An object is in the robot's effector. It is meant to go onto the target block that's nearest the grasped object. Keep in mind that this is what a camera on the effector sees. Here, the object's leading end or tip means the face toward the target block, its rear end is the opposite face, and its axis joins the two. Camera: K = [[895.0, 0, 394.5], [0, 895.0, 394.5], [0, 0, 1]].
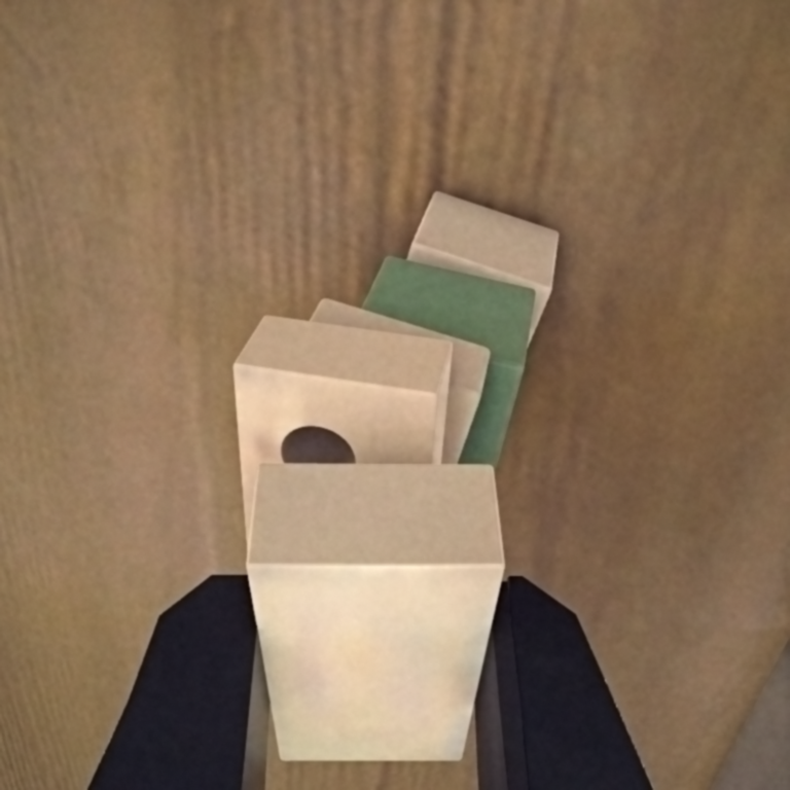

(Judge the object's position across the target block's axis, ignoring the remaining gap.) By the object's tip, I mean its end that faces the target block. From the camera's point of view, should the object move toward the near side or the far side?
Toward the far side.

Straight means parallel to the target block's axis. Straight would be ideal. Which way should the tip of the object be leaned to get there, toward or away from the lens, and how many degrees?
Away from the lens, 9.1°

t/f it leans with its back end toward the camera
false

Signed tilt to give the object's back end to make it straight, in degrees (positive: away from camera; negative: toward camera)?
-9.1°

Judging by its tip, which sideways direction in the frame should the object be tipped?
Right

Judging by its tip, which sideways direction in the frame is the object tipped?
Left

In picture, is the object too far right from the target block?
Yes
